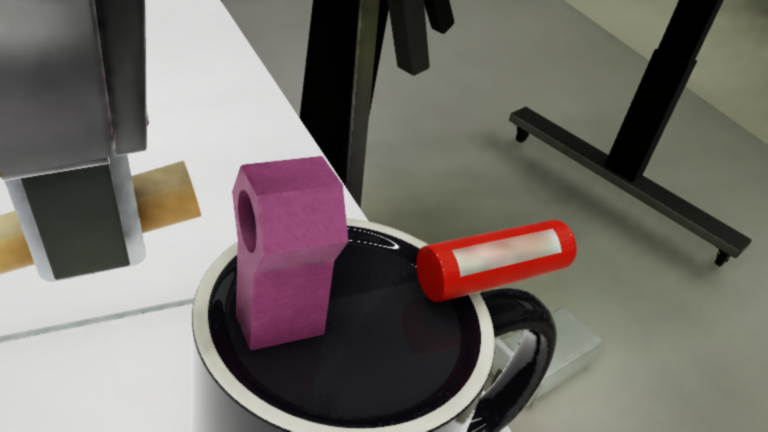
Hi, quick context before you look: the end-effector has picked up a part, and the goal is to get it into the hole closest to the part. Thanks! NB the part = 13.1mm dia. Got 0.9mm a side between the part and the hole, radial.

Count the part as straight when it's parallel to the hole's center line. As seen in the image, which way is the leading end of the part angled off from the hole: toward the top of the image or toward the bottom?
top
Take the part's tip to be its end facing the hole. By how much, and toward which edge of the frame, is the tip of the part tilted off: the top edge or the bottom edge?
10° toward the top edge
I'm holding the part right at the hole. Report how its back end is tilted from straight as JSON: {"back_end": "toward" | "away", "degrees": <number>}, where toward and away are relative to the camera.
{"back_end": "away", "degrees": 8}
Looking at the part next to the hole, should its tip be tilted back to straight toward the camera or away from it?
Its tip should be tilted back away from the camera.
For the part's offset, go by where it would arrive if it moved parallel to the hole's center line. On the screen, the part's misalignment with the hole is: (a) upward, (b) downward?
(a) upward
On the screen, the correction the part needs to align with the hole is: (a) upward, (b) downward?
(b) downward
